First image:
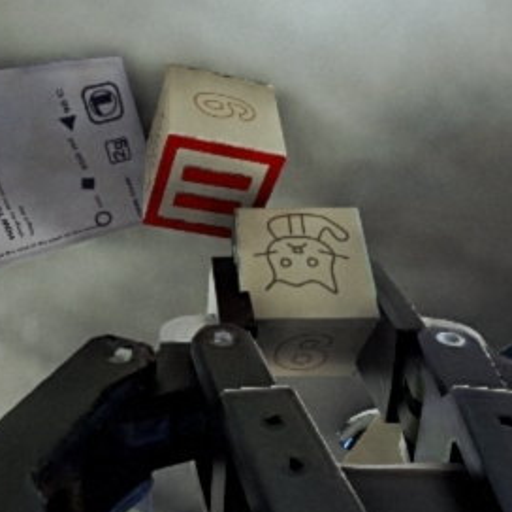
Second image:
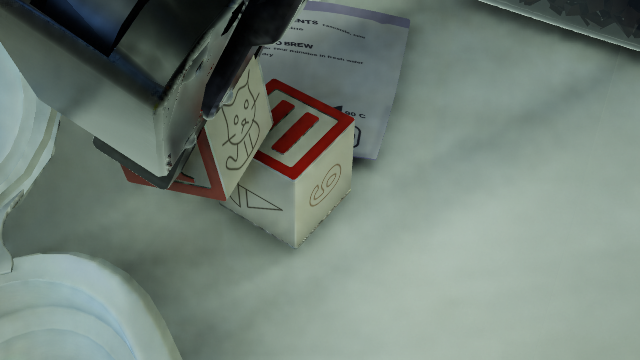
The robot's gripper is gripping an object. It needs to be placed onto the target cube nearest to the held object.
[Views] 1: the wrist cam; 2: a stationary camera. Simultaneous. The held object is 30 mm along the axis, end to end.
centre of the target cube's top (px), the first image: (211, 192)
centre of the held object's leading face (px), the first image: (288, 242)
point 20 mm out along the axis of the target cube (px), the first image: (216, 252)
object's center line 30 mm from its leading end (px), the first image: (302, 349)
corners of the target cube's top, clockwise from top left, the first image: (167, 133), (288, 156), (250, 244), (141, 225)
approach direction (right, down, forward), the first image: [-0.02, -0.66, 0.75]
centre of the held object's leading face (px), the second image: (202, 152)
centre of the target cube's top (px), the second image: (283, 125)
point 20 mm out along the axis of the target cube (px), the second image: (282, 70)
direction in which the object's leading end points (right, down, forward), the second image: [0.13, 0.70, 0.70]
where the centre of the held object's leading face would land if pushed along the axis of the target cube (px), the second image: (203, 159)
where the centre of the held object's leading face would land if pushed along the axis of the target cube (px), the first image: (287, 235)

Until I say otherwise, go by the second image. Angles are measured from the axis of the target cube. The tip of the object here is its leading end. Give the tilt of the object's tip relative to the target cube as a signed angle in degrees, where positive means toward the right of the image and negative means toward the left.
+8°

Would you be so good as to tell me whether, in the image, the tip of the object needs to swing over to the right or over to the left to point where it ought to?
It needs to swing 8° over to the left.

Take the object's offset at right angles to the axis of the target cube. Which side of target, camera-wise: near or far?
Near.

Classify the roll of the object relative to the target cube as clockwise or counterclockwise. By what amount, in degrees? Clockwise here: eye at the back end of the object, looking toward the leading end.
counterclockwise, 15 degrees

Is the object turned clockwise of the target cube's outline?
No.

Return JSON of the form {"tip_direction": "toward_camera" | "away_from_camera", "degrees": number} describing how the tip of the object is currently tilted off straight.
{"tip_direction": "toward_camera", "degrees": 5}

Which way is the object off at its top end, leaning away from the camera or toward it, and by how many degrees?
Away from the camera, 5°

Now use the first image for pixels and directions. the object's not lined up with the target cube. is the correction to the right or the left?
to the left

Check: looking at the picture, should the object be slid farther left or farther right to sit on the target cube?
Farther left

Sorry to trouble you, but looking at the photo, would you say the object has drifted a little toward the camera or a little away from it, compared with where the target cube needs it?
away
